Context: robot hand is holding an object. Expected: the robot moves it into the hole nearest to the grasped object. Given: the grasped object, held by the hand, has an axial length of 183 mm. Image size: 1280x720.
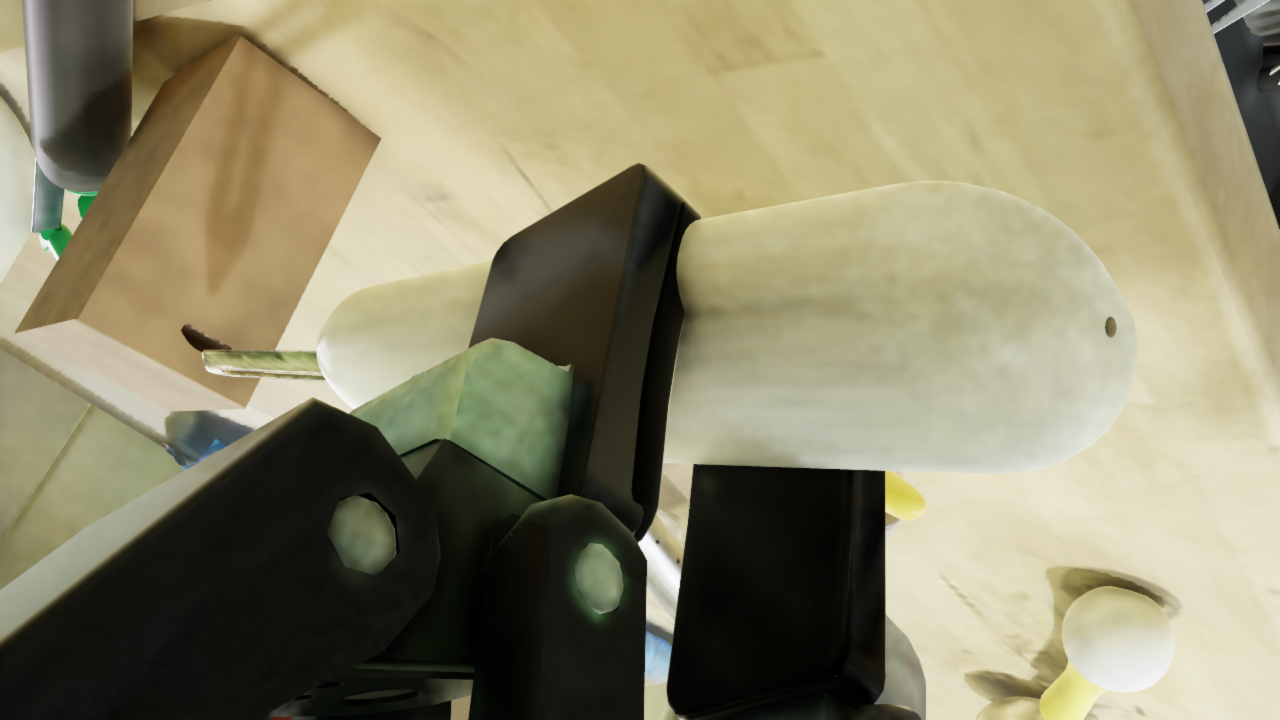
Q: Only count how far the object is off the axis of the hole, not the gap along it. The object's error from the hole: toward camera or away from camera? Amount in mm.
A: Toward camera, 3.0 mm.
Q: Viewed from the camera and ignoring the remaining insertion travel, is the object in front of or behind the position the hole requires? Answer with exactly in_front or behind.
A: in_front
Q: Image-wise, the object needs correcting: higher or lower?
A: Higher
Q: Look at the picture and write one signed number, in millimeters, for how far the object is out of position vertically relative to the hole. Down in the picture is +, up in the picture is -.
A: +5.4 mm
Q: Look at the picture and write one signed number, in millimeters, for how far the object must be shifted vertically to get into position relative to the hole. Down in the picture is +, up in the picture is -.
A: -5.4 mm
